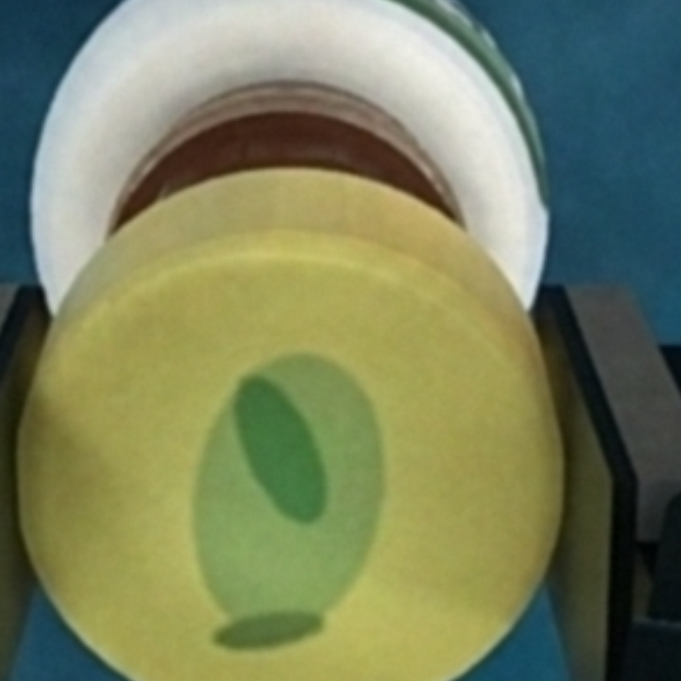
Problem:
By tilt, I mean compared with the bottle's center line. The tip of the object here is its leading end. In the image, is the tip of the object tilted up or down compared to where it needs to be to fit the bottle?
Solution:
up
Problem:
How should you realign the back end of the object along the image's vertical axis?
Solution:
Tilt it up
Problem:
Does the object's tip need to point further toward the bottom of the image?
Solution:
Yes
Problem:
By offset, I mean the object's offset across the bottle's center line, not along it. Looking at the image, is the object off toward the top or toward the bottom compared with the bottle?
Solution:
It's off toward the top of the image.
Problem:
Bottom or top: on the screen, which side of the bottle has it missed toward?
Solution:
top
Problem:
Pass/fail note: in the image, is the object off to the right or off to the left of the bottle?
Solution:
Off to the right
